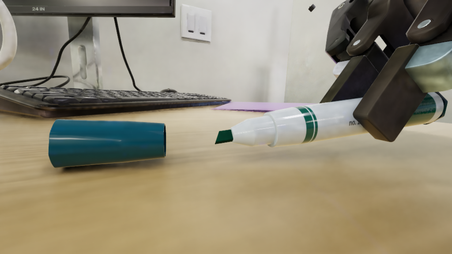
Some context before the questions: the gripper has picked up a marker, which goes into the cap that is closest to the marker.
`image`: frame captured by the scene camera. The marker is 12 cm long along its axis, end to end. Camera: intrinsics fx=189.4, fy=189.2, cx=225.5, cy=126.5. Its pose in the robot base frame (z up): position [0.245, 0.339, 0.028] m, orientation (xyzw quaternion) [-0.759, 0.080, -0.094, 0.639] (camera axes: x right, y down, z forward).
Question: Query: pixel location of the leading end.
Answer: (214, 140)

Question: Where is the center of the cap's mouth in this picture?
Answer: (165, 140)

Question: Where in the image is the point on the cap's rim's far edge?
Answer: (166, 140)

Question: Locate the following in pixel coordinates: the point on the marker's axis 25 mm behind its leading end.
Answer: (270, 131)

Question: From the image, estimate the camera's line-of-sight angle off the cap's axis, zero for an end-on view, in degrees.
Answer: 86

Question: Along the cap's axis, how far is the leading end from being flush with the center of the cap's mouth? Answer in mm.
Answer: 19.4 mm

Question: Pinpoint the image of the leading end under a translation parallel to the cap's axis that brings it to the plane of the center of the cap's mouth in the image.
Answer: (164, 141)

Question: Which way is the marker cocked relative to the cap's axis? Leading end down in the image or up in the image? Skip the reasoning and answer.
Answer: down

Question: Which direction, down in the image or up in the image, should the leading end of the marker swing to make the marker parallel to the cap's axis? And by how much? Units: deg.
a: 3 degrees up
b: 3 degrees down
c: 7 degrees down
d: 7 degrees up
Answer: d

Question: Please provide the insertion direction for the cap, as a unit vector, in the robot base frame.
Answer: [-1.00, 0.00, -0.01]

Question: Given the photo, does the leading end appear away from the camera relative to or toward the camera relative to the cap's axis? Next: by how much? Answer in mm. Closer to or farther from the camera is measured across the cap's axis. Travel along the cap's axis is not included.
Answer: Can't tell exactly from this view: probably between 24.0 mm toward and 0.0 mm. I'd look again from closer, or from another side.

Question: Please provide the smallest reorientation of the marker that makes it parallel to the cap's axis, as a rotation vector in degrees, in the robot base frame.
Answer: [0, 7, -1]

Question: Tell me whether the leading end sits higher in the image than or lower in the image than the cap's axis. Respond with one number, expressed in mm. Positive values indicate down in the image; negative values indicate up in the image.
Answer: 0.5

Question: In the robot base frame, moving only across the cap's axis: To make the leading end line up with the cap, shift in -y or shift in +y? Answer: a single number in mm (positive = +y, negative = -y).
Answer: 3.7
